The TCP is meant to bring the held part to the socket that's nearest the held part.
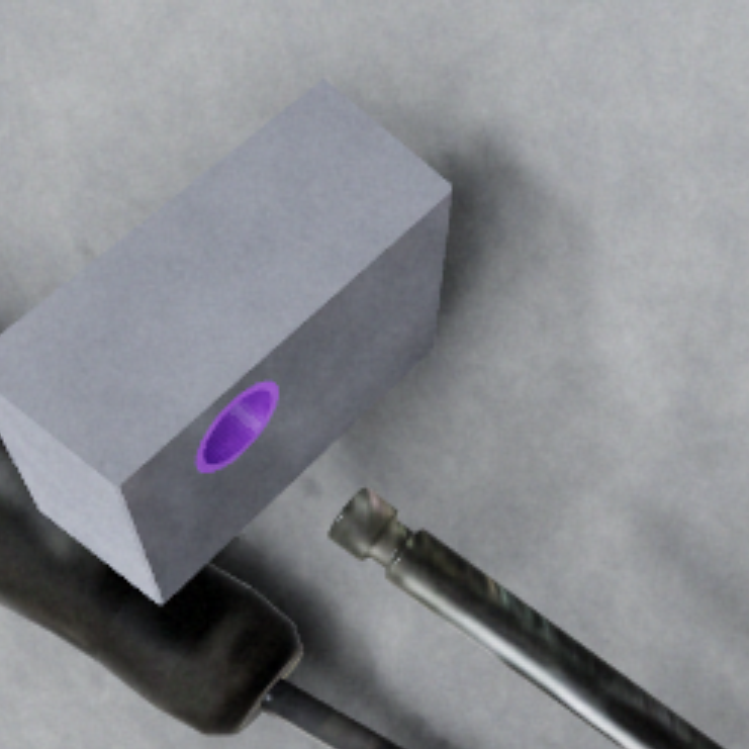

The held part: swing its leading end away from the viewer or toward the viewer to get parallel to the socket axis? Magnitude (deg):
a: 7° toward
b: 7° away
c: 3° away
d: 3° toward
b

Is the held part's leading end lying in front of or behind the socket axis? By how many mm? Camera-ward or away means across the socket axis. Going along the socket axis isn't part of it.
in front, 0.3 mm

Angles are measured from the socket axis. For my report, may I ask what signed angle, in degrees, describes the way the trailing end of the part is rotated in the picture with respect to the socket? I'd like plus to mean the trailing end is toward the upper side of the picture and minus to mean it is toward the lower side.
+3°

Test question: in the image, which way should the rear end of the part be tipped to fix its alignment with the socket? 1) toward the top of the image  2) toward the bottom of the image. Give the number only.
2

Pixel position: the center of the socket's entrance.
(238, 427)

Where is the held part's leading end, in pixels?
(346, 511)

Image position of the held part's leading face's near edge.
(342, 508)

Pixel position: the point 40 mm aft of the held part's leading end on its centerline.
(608, 701)

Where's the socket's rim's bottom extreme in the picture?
(207, 463)

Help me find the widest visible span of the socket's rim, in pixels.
95 px

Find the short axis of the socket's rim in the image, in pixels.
36 px

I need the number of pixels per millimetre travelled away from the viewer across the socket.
3.1

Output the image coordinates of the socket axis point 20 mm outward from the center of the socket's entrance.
(367, 531)

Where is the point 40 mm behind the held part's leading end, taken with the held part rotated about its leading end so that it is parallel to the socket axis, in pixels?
(599, 715)

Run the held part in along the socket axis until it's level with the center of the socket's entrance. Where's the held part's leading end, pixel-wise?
(239, 424)

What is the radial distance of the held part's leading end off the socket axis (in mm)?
0.5 mm
